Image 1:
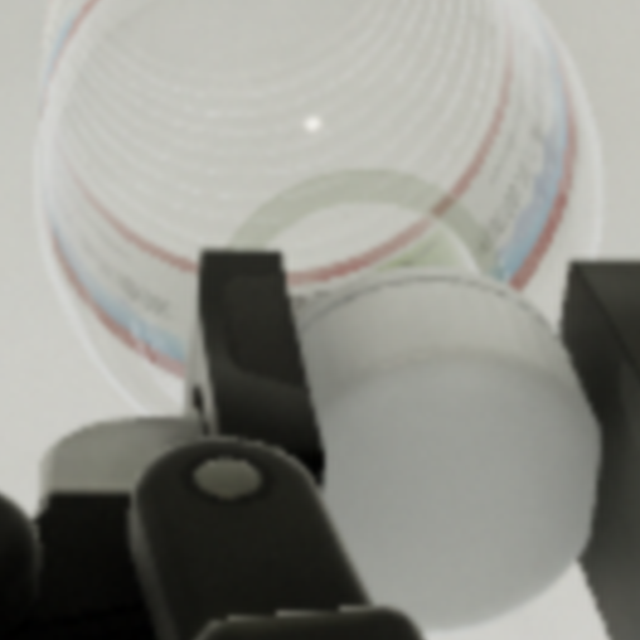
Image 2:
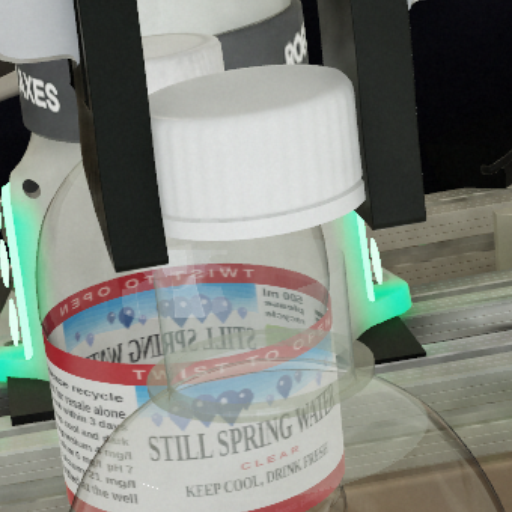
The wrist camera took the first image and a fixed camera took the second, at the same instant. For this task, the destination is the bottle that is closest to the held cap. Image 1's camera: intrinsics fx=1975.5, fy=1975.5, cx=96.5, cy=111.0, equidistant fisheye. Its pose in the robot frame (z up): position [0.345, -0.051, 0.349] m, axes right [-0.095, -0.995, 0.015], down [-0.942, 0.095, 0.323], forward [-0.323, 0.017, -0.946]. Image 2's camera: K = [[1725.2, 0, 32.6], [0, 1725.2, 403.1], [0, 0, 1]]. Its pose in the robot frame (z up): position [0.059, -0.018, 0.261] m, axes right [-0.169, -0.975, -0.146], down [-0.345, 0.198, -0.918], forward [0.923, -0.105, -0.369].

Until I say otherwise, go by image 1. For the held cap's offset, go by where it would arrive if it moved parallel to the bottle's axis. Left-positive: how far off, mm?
-1.9 mm
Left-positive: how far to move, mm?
1.9 mm
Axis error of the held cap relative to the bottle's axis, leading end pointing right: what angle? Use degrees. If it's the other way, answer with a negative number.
1
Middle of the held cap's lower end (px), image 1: (413, 413)
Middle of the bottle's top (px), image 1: (359, 318)
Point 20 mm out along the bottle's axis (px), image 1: (390, 415)
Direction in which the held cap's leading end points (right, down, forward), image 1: [-0.01, -0.33, 0.95]
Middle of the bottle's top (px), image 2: (259, 366)
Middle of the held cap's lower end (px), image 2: (254, 204)
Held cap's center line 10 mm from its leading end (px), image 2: (245, 127)
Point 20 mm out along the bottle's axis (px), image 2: (243, 220)
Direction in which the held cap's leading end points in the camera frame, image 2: [0.15, 0.91, 0.37]
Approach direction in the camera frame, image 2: [0.15, 0.92, 0.37]
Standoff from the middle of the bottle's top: 21.5 mm
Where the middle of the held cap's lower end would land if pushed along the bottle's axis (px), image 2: (270, 362)
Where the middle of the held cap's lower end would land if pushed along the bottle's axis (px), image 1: (377, 310)
